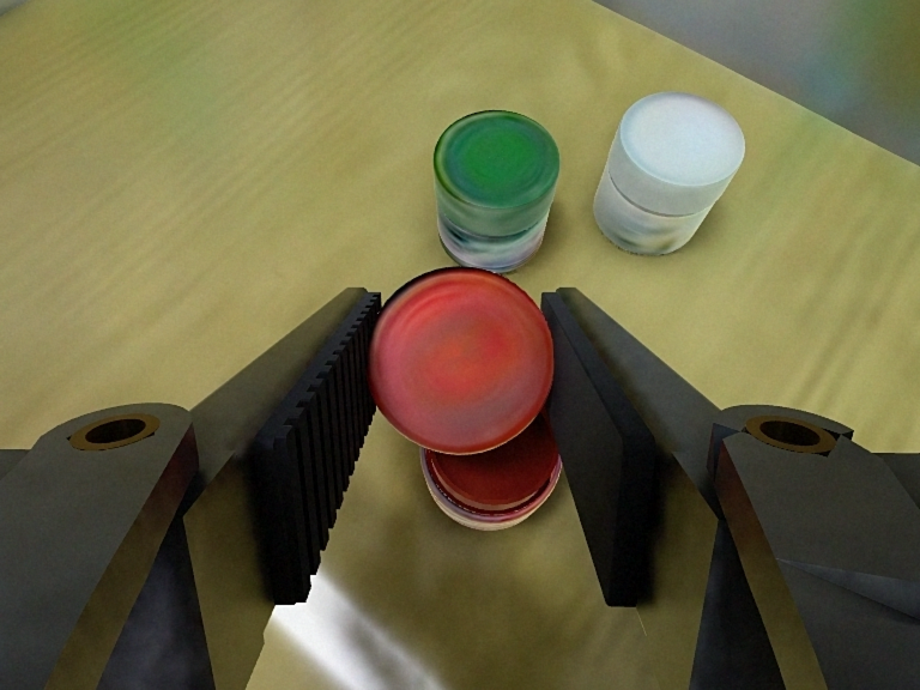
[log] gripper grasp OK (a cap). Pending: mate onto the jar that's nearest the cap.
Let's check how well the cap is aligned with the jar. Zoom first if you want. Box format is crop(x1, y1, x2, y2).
crop(390, 250, 710, 570)
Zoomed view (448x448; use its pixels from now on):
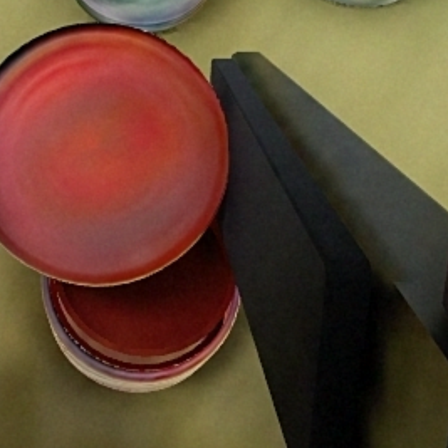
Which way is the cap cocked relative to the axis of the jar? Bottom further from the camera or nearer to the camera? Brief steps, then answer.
If it were straight, the cap would be seen about 21° from end-on
It's seen about 8° from end-on
Its top leans 21 - 8 = 13° nearer to the camera, so its bottom points further from the camera
So: Further
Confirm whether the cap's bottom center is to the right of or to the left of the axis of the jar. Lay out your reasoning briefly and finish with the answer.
Bottom at [98, 162], jar at [144, 261]
Gap along the axis ≈ 15.2 mm
Pushed straight on, it lands at [98, 197]
Its miss has a component of 53.0 px to the left
Scale that way ≈ 6.5 px/mm
Offset = 53.0 / 6.5 = 8.2 mm
So: Left
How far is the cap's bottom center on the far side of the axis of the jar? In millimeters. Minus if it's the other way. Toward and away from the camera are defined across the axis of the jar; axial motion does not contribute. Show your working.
Bottom at [98, 162], jar at [144, 261]
Gap along the axis ≈ 15.2 mm
Pushed straight on, it lands at [98, 197]
Its miss has a component of 58.7 px further from the camera
Scale that way ≈ 6.27 px/mm
Offset = 58.7 / 6.27 = 9.4 mm
So: 9.4
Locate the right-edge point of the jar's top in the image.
[237, 271]
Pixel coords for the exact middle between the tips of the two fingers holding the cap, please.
[99, 124]
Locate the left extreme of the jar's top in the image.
[52, 251]
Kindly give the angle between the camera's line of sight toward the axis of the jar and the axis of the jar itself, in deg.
14
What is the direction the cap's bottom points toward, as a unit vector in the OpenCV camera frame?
[0.02, 0.18, 0.98]
